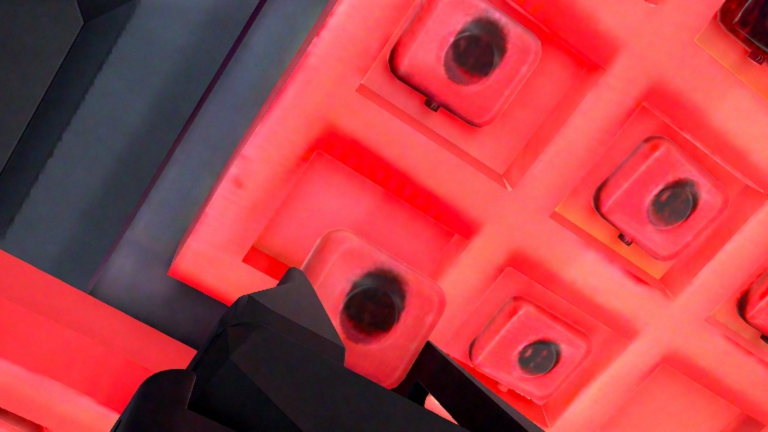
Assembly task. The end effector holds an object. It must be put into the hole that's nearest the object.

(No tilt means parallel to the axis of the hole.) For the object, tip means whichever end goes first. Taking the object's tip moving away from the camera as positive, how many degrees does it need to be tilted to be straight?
-16°
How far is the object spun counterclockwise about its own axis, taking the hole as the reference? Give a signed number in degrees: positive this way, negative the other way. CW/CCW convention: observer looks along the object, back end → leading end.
-1
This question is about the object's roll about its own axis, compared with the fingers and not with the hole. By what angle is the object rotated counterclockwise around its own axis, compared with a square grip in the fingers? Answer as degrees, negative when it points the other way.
-1
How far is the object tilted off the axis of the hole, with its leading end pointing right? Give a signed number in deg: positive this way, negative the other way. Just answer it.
-11
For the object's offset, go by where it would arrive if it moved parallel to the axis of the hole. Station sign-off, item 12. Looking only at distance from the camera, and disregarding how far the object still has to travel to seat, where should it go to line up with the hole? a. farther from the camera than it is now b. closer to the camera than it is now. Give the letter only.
a
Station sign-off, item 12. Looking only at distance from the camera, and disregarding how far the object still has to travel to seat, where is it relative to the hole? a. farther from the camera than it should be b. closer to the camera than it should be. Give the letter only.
b
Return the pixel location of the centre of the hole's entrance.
(356, 251)
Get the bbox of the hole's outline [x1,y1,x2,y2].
[240, 147, 471, 342]
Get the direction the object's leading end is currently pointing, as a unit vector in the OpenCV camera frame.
[-0.25, -0.13, 0.96]
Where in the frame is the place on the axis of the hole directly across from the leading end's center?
(361, 315)
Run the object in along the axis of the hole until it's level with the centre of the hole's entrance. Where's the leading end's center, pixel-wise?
(354, 243)
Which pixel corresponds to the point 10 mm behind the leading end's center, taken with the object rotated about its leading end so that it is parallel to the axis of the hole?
(360, 326)
